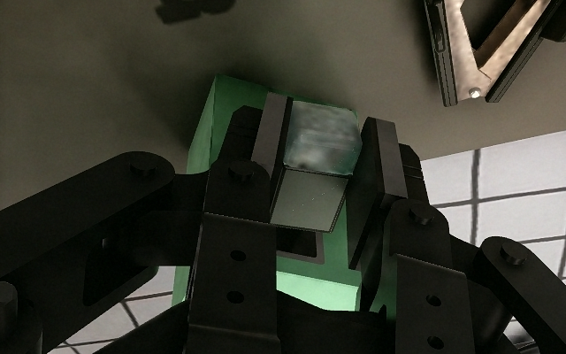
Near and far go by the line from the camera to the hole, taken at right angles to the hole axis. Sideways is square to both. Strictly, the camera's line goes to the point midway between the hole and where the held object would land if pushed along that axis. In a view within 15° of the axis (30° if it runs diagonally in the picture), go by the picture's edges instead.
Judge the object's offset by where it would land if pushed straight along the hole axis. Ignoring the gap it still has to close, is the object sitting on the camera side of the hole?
No
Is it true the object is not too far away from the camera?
No
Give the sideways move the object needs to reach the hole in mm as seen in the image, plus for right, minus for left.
-2.1 mm
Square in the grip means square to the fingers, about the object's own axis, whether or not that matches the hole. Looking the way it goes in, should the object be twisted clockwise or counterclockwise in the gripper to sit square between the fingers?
It should be twisted clockwise in the gripper.
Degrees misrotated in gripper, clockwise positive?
-9°
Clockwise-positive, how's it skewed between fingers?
-9°
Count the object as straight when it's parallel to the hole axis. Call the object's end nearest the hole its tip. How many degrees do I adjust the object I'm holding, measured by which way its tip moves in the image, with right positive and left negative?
-9°
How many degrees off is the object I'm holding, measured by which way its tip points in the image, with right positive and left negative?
9°
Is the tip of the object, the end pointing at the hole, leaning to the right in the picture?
Yes
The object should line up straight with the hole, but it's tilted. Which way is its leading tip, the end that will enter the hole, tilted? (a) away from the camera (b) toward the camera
b
